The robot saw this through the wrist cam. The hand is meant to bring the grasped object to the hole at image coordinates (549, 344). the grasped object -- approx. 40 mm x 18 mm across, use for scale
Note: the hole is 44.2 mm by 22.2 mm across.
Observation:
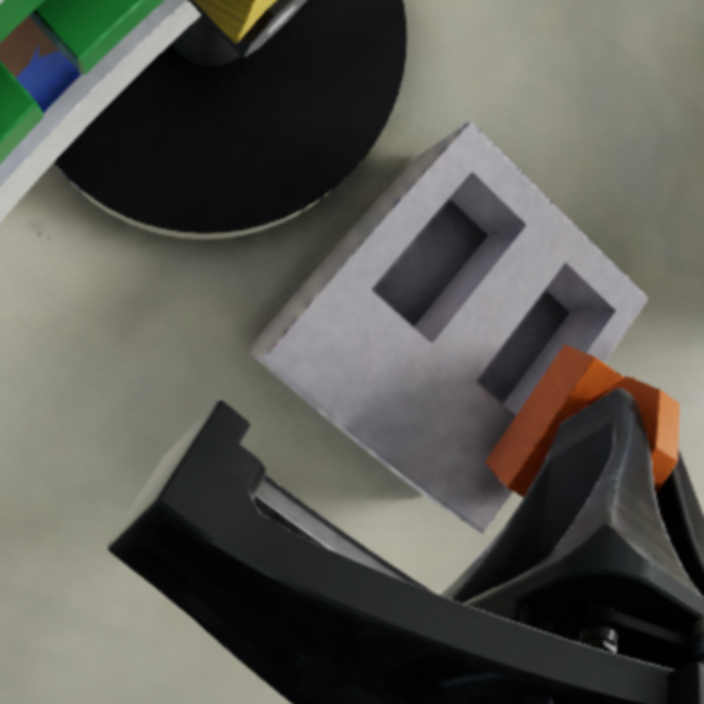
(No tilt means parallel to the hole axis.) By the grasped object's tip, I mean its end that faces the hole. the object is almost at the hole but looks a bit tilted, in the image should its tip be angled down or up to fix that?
its tip should be angled down.

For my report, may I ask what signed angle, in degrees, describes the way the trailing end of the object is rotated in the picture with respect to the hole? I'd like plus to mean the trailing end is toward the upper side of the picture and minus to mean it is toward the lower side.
-9°

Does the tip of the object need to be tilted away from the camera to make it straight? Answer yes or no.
no

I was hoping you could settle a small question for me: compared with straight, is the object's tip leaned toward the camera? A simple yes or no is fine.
No

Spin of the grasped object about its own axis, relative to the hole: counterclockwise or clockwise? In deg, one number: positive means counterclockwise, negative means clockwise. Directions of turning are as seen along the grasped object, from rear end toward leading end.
7

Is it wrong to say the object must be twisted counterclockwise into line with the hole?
Yes

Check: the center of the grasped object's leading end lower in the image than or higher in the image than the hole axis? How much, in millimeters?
21.1 mm lower
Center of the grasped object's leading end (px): (549, 419)
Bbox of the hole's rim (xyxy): [475, 262, 616, 428]
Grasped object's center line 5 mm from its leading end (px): (555, 423)
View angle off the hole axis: 26°
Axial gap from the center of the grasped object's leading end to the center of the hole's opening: 6.6 mm
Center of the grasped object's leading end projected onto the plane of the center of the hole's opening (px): (539, 416)
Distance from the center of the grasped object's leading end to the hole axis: 21.1 mm
